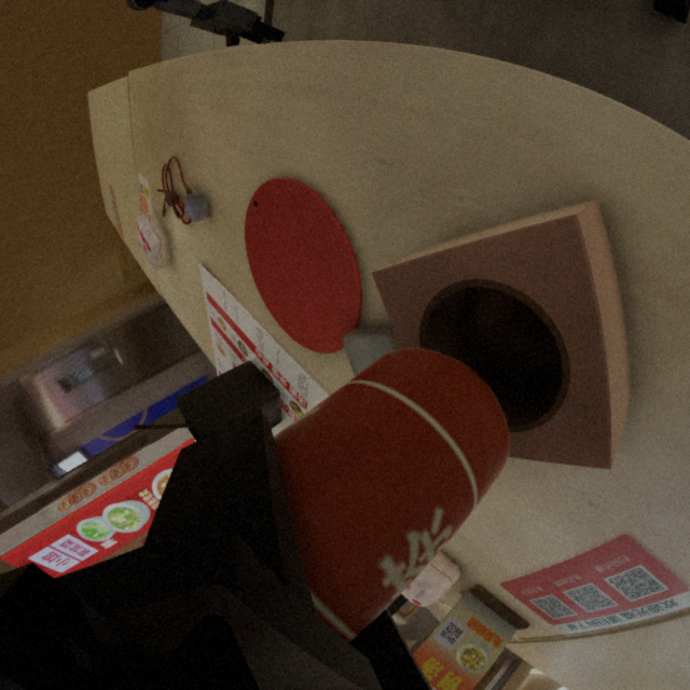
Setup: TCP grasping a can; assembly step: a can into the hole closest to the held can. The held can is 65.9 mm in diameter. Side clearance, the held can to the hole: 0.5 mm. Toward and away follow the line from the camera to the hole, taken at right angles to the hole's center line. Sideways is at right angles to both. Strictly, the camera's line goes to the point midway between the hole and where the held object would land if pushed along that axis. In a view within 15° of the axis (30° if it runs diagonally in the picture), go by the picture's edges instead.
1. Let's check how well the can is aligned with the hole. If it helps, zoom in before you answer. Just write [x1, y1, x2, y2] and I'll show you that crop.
[240, 250, 640, 650]
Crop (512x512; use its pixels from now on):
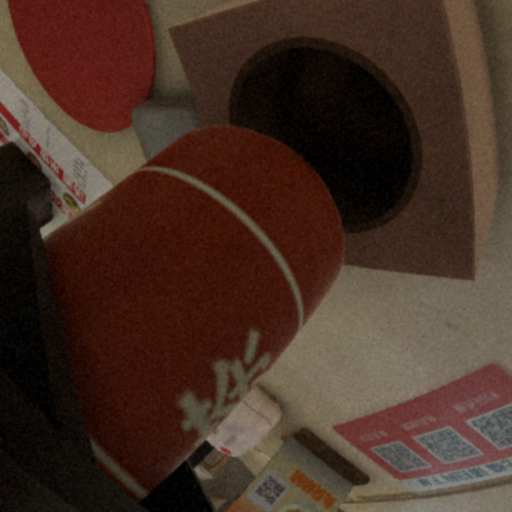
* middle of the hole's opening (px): (317, 144)
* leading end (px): (267, 200)
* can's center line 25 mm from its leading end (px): (218, 250)
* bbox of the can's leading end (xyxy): [203, 127, 341, 263]
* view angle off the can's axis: 53.0°
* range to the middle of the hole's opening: 15.2 cm
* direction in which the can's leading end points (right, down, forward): [0.72, -0.48, 0.51]
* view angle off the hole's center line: 39.6°
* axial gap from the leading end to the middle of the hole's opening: 22.6 mm
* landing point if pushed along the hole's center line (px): (300, 165)
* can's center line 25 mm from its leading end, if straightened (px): (219, 247)
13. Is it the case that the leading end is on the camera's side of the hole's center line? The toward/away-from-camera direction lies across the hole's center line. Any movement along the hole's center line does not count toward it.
no
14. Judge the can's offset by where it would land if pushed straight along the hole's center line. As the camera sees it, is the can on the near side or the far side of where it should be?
the far side
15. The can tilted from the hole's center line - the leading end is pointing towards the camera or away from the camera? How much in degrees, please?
3.8° towards
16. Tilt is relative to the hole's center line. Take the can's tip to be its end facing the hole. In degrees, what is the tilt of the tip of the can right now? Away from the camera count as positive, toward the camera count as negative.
-3.8°
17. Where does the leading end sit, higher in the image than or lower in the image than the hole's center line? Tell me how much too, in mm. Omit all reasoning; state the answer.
1.0 mm lower
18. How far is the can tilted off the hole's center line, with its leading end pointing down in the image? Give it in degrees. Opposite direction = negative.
-1.0
